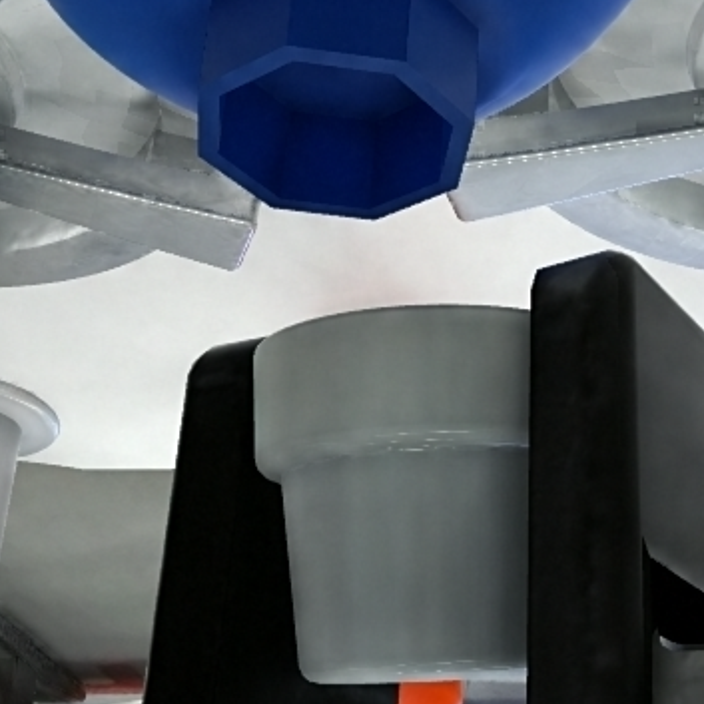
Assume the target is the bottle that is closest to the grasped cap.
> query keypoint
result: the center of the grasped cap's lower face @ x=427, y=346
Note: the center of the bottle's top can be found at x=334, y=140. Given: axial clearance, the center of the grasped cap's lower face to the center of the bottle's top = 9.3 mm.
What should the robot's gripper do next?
Tilt the grasped cap's tail end 5 degrees left and 16 degrees to the near side, pivoting on its leading end. Shift the grasped cap 7.5 mm left and 11.2 mm to the near side. Then slide it straight on.

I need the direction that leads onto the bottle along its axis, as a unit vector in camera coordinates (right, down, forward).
[0.02, -0.88, 0.47]

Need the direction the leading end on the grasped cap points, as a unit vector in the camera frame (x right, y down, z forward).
[-0.04, -0.98, 0.20]

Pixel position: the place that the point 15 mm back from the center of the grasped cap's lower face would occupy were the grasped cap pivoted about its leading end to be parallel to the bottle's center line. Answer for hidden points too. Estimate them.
x=418, y=537

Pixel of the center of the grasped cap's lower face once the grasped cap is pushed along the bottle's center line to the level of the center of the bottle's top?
x=432, y=239
